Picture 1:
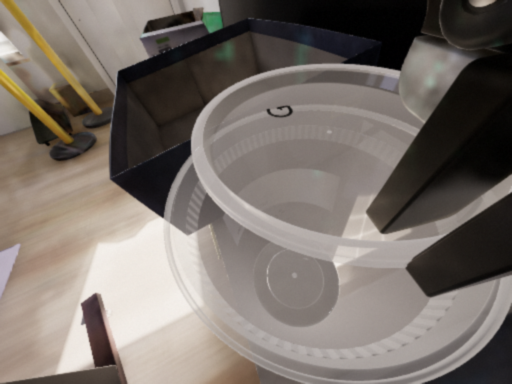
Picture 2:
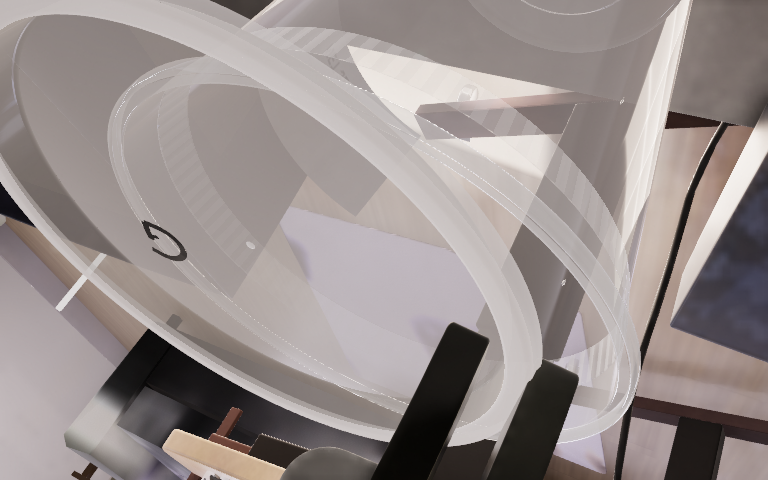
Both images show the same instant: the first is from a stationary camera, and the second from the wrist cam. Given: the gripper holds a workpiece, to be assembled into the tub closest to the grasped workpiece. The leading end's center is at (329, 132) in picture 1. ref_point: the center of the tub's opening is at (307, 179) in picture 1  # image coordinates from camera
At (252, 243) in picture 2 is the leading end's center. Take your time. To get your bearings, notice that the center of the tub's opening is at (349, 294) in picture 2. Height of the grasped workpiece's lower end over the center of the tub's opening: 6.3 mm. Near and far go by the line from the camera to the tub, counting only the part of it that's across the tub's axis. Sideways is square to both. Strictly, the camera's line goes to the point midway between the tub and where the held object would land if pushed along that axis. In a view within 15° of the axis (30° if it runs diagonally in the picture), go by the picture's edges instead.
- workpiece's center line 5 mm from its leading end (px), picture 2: (237, 262)
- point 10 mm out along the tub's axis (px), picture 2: (325, 333)
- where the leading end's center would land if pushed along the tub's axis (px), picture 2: (269, 219)
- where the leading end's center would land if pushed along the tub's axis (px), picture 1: (326, 144)

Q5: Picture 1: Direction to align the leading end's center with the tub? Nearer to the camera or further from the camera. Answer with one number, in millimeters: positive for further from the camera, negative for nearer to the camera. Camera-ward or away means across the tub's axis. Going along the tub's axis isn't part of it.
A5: -23

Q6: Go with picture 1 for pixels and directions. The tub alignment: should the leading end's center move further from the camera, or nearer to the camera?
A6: nearer

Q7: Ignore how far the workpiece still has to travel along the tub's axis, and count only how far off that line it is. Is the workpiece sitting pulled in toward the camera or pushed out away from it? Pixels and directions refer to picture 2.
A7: Pulled in toward the camera, 9 mm.

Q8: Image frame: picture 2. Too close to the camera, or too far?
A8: Too close.
